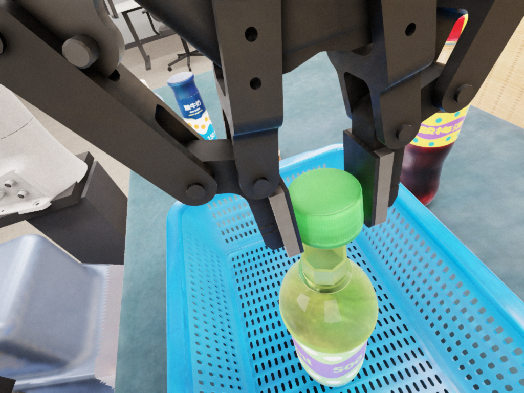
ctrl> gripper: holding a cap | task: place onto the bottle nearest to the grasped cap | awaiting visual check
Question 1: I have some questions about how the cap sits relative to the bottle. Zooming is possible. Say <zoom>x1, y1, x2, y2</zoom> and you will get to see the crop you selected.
<zoom>250, 140, 420, 310</zoom>
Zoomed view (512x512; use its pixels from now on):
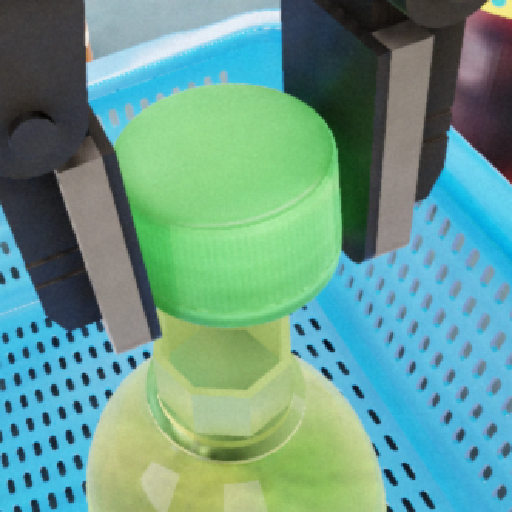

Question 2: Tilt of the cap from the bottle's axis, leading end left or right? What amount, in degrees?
3° right

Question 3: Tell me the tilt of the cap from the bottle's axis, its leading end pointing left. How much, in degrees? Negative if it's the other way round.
-3

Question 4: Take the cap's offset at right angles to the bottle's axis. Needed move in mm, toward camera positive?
-4.2 mm

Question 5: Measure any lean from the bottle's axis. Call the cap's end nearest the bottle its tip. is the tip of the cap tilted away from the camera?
no

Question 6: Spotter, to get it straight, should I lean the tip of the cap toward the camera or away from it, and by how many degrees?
Away from the camera, 3°
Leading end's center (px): (227, 241)
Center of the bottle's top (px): (221, 335)
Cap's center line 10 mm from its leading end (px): (222, 193)
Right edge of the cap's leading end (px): (340, 235)
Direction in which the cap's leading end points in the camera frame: [0.23, 0.72, 0.65]
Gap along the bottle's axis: 32.1 mm
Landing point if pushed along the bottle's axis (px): (232, 356)
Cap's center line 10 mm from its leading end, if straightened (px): (226, 196)
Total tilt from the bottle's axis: 4°
